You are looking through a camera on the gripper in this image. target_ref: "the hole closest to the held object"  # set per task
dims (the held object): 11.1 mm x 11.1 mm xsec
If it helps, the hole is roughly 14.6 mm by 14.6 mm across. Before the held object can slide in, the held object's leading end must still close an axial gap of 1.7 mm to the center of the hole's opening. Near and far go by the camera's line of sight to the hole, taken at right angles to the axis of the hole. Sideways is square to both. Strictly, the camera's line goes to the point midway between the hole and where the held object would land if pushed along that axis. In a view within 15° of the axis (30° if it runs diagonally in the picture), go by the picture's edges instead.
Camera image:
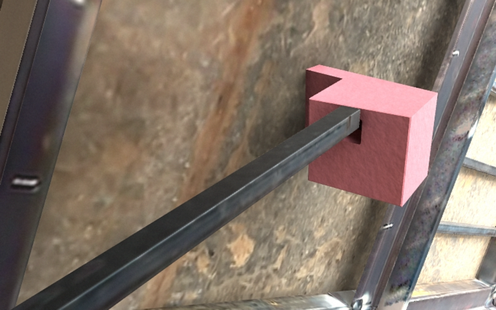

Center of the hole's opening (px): [349, 129]
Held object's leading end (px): [350, 116]
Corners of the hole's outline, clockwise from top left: [337, 114], [362, 119], [360, 144], [336, 139]
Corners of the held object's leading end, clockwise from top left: [341, 104], [360, 108], [359, 128], [340, 124]
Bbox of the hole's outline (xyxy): [336, 114, 362, 144]
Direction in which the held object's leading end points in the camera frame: [0.59, -0.35, 0.72]
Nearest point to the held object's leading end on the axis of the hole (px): [347, 130]
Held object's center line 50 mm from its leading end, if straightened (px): [303, 150]
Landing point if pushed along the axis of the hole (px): [351, 115]

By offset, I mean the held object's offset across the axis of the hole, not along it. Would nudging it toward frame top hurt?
Yes

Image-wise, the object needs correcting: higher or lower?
Lower

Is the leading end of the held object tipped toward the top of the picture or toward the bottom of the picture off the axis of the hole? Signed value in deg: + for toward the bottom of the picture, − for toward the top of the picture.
1

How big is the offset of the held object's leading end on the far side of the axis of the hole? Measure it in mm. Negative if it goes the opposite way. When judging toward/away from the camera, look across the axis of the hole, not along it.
-6.9

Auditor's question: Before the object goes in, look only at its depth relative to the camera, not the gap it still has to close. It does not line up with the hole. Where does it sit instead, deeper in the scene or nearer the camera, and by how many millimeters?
Nearer the camera, 6.9 mm

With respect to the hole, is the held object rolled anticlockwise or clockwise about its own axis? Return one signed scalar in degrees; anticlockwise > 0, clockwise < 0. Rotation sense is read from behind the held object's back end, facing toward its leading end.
-1

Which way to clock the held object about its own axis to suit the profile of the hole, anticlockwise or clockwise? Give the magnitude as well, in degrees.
Anticlockwise, 1°
